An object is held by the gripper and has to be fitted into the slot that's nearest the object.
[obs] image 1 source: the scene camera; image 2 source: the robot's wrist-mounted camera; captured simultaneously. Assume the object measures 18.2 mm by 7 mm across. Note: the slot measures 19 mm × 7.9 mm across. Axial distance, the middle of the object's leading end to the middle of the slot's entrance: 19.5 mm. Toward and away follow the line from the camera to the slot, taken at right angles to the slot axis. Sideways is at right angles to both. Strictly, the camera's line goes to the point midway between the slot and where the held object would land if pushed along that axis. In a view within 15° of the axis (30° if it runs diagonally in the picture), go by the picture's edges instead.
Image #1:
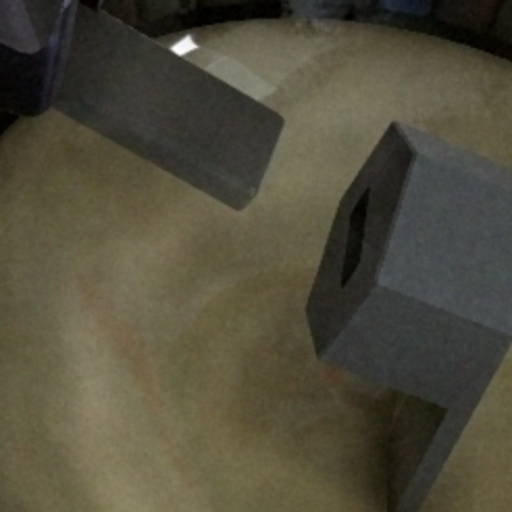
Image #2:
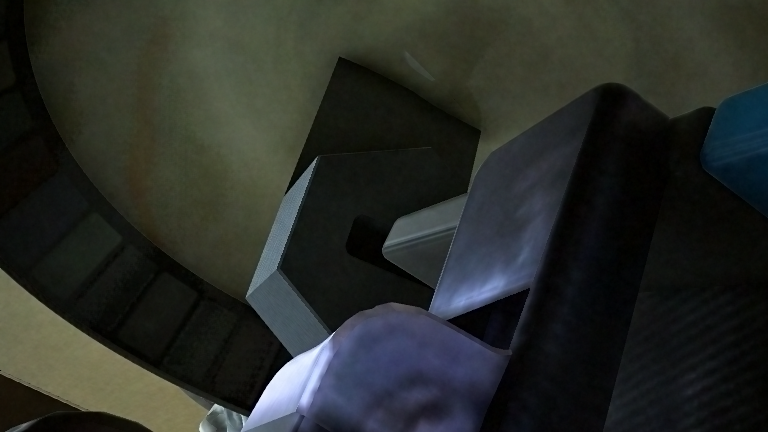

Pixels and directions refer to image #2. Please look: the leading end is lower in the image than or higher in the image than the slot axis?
Lower
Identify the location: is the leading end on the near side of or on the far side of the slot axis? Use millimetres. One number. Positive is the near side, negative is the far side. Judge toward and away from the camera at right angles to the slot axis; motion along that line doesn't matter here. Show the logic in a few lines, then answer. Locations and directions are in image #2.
Image #2: leading end at (435, 266), slot at (399, 252)
Image #1: leading end at (265, 165), slot at (355, 237)
Let g be the gap along the axis, d the offset away from image #2's camera, and s the offset downward in image #2
s ≈ 4.8 mm
In image #2 it looks 3.4 mm out along the axis: 0.45 g + 0.89 d - 0.03 s = 3.4
In image #1 it looks 17.7 mm out along the axis: 0.97 g + 0.24 d + 0.03 s = 17.7
Solving: g = 19.6 mm, d = -5.9 mm
Answer: 5.9
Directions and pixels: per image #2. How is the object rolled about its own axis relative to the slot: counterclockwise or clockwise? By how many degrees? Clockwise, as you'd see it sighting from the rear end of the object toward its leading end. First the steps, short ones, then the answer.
Across its leading end, its midline runs from (425, 286) to (444, 245)
Matched to the slot, that would run from (428, 288) to (442, 244)
So it's rolled about 7° clockwise
Answer: 7° clockwise
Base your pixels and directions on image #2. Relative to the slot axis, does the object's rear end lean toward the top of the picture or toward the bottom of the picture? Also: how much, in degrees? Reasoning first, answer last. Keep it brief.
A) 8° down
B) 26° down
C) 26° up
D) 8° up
Leading end at (435, 266)
50 mm back along its center line: (682, 212)
If it were straight, that would be at (658, 143)
The difference has a component of 71.3 px toward the bottom of the picture
At about 10.82 px/mm, that's 71.3 / 10.82 = 6.6 mm
Its rear end leans asin(6.6 / 50) = 8° that way, so its leading end points toward the top of the picture
Answer: A
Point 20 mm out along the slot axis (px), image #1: (246, 194)
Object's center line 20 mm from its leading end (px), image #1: (157, 104)
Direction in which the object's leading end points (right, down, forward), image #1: [0.86, 0.47, 0.20]
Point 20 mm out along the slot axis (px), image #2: (449, 220)
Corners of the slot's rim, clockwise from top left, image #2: (356, 211), (453, 253), (441, 293), (343, 252)
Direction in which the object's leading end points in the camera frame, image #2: [-0.40, 0.16, 0.90]
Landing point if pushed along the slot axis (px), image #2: (387, 292)
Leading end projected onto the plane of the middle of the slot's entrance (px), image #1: (374, 209)
